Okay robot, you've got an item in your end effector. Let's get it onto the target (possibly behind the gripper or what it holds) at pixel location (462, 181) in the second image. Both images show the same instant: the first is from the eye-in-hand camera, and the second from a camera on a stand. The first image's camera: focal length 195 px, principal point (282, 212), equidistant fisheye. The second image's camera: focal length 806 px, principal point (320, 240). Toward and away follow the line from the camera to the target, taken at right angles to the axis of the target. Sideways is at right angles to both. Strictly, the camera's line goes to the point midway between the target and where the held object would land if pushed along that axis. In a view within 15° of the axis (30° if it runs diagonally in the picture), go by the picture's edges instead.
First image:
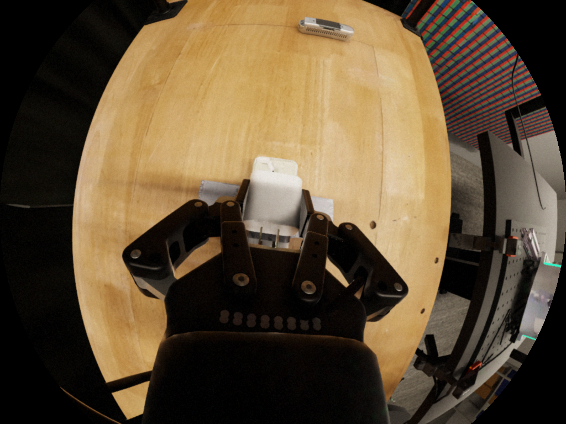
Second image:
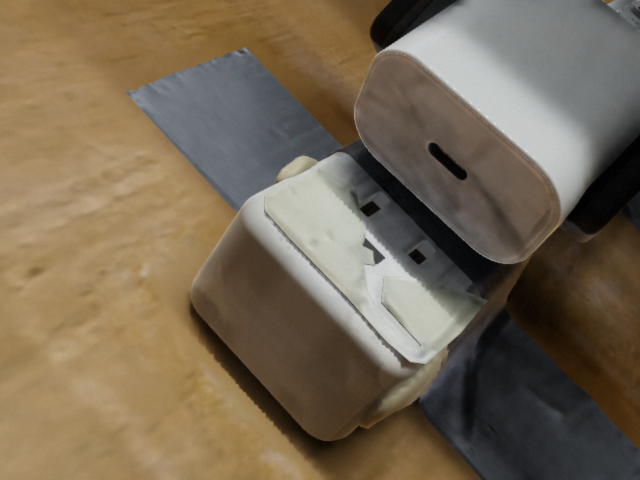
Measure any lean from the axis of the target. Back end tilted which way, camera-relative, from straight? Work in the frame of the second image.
Toward the camera.

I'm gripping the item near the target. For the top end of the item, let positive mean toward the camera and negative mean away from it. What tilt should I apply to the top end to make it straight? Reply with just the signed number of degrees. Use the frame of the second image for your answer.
-20

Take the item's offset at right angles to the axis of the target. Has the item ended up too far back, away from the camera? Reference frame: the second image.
No

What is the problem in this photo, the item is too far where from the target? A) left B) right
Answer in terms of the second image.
A

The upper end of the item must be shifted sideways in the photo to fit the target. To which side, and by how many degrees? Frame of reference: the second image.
Right, 6°

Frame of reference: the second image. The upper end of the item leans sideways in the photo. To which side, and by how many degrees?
Left, 6°
